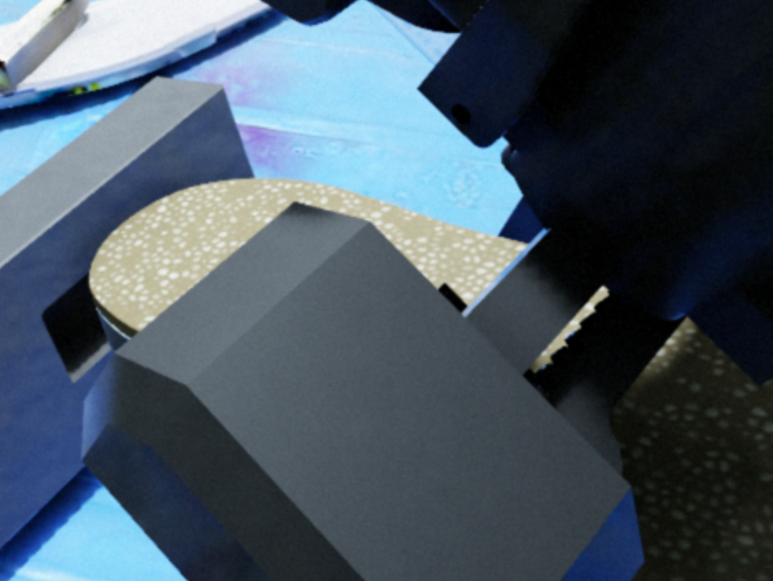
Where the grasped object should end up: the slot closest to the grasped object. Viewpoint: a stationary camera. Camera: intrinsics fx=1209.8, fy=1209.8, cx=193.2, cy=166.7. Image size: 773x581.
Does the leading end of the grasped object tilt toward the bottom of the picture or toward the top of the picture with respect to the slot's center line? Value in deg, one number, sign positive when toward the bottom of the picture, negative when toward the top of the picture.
-7
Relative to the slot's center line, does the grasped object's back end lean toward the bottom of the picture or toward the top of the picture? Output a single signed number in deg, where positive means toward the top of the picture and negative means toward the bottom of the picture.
-7
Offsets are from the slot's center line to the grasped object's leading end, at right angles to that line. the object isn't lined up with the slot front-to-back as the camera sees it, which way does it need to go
back, away from the camera
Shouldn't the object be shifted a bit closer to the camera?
No
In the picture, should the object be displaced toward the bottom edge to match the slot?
Yes
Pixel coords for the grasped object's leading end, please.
(138, 241)
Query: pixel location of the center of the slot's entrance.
(134, 281)
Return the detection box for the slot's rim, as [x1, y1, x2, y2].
[39, 184, 216, 384]
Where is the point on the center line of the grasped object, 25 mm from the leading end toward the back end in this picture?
(204, 272)
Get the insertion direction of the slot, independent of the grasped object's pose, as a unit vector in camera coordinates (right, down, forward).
[-0.70, -0.13, 0.70]
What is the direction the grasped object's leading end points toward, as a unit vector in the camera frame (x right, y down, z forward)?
[-0.68, -0.26, 0.69]
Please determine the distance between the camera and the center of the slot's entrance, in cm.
31.9 cm
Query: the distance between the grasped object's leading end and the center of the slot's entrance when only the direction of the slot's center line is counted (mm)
1.1 mm
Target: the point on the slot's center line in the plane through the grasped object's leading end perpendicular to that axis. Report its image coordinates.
(136, 282)
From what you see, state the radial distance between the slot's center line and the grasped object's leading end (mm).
10.8 mm
